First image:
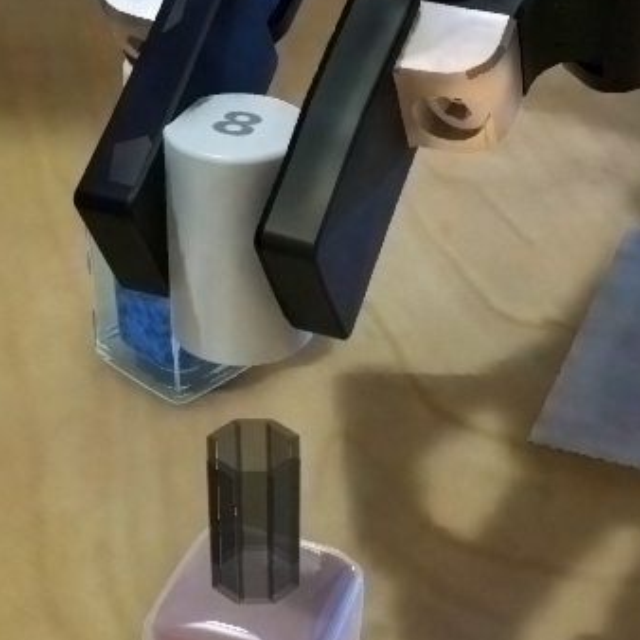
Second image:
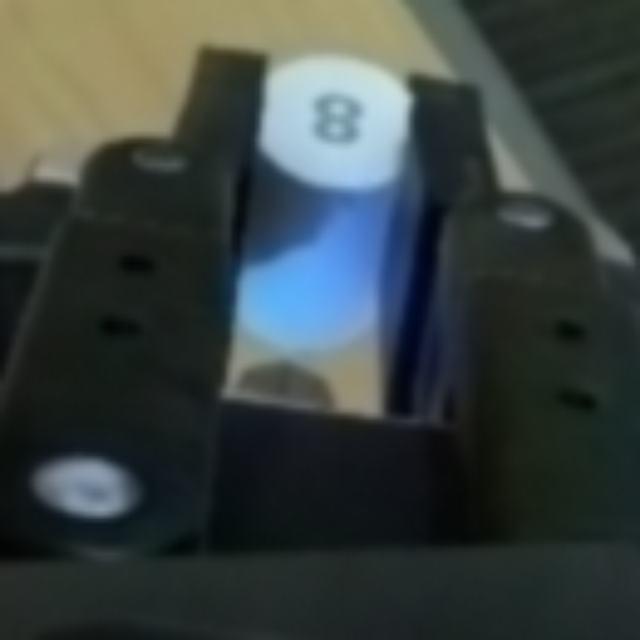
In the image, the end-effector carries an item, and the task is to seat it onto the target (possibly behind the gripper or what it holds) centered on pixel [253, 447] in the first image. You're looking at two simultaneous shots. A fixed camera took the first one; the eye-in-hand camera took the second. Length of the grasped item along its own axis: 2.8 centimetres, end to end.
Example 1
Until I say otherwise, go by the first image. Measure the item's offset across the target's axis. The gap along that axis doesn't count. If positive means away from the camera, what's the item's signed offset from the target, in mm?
-3 mm

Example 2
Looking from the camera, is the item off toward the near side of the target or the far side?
Near side

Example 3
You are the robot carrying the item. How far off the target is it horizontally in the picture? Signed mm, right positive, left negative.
-1 mm

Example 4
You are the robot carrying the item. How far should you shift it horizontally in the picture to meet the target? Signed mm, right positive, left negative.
+1 mm
